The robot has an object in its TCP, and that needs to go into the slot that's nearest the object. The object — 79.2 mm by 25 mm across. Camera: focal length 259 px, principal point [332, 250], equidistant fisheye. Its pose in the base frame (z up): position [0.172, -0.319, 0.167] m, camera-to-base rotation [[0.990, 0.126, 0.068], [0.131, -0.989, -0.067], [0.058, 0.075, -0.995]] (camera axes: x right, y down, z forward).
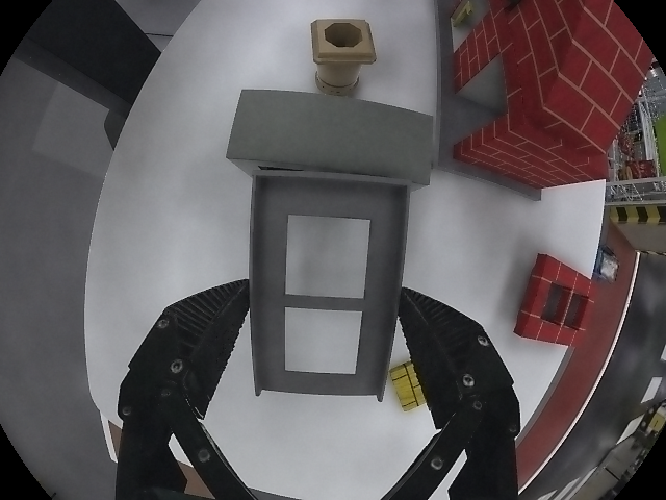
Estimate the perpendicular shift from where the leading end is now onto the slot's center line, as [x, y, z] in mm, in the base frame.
[-3.0, 0.0, -24.7]

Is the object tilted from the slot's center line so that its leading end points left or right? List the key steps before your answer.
Leading end at [332, 176]
50 mm back along its center line: [326, 269]
If it were straight, that would be at [319, 270]
The difference has a component of 6.5 px right
At about 1.88 px/mm, that's 6.5 / 1.88 = 3.5 mm
Its tail end leans asin(3.5 / 50) = 4° that way, so its leading end points left
So: Left

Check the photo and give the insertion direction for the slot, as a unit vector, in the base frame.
[0.00, 1.00, 0.00]

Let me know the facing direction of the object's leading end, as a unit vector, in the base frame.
[-0.07, 1.00, 0.06]

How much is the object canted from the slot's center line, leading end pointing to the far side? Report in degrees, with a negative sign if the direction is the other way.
-4

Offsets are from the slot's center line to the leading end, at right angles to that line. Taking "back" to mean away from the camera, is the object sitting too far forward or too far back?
too far forward

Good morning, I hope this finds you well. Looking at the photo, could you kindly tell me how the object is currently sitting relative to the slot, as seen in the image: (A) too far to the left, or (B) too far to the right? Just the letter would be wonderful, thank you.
B

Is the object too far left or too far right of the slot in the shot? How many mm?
Right, 3.3 mm

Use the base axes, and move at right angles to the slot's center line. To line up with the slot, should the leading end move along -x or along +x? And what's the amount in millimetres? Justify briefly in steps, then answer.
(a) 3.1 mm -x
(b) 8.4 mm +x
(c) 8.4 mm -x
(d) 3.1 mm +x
Move right ≈ -3.3 mm, along [1.00, 0.00, 0.01]
Move to the far side ≈ 24.7 mm, along [0.01, 0.00, -1.00]
x: -3.3 × 1.0 + 24.7 × 0.01 = -3.1 mm
So: a
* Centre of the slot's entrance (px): [325, 177]
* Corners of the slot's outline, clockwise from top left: [257, 165], [395, 184], [383, 190], [266, 175]
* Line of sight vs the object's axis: 82 deg
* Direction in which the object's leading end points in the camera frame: [0.06, -0.99, -0.14]
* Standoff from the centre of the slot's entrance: 3.8 mm
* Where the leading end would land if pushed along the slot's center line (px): [332, 169]
